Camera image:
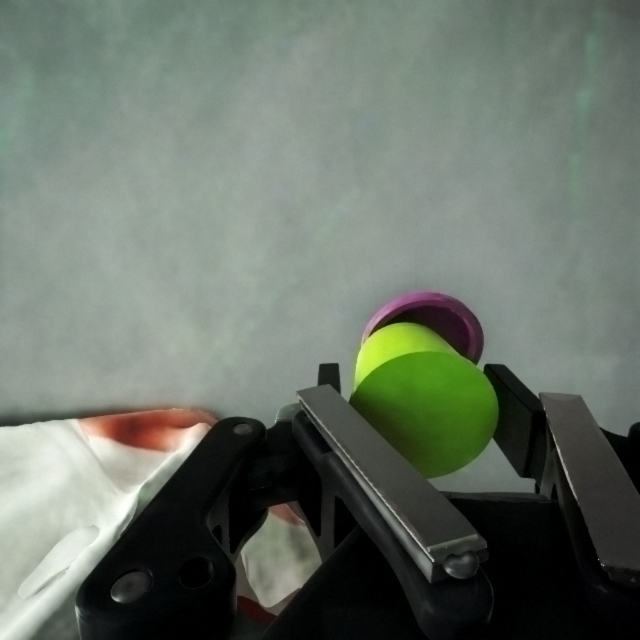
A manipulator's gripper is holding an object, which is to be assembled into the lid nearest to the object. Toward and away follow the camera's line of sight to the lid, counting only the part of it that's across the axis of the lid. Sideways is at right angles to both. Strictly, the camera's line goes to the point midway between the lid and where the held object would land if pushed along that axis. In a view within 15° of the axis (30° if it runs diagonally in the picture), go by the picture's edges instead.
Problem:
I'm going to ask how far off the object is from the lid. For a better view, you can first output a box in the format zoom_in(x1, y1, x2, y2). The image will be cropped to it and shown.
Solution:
zoom_in(240, 230, 520, 510)
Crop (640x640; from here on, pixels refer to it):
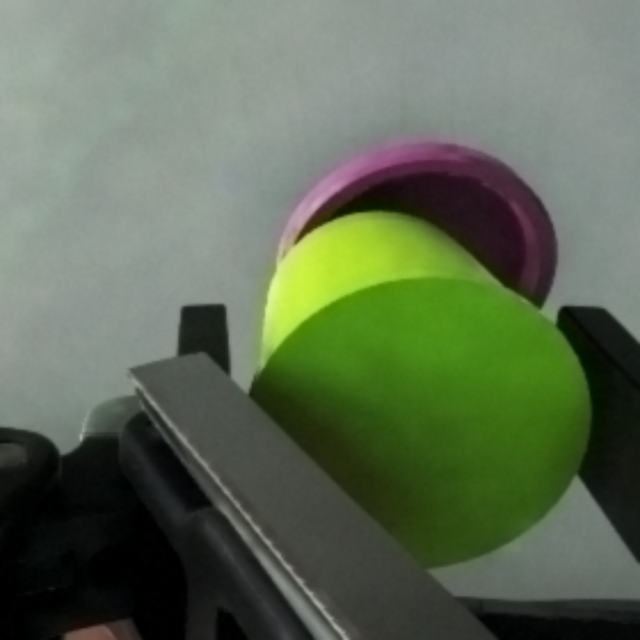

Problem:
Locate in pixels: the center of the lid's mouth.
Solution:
(419, 276)

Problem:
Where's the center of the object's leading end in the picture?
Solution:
(371, 303)

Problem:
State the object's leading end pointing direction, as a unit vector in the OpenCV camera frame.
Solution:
[0.00, -0.28, 0.96]

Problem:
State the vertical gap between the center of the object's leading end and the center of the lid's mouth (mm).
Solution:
3.3

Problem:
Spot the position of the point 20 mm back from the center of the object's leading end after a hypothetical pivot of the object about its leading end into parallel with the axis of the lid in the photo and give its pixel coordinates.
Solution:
(396, 365)

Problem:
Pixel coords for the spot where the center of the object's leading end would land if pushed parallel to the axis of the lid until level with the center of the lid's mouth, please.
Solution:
(367, 294)

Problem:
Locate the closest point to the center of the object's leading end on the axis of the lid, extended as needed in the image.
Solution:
(424, 285)

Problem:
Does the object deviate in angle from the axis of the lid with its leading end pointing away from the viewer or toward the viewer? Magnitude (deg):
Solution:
9° away
